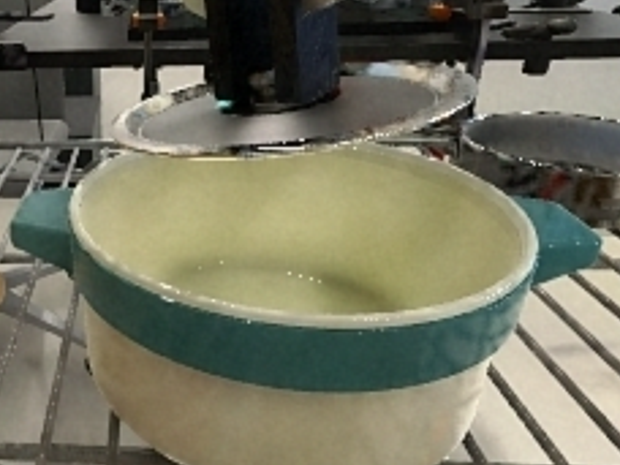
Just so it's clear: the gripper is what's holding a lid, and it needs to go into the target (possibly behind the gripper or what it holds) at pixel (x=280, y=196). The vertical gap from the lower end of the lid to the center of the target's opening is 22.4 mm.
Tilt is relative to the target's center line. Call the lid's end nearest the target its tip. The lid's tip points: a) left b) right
b
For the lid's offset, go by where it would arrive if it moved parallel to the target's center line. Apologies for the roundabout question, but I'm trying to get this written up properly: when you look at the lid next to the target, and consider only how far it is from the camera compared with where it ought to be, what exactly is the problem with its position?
It's too far from the camera
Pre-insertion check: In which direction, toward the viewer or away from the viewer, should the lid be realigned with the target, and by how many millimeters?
Toward the viewer, 9.2 mm
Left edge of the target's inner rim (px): [85, 180]
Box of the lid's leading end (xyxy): [132, 77, 447, 162]
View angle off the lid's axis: 76°
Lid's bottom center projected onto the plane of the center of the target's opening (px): [270, 183]
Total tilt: 9°
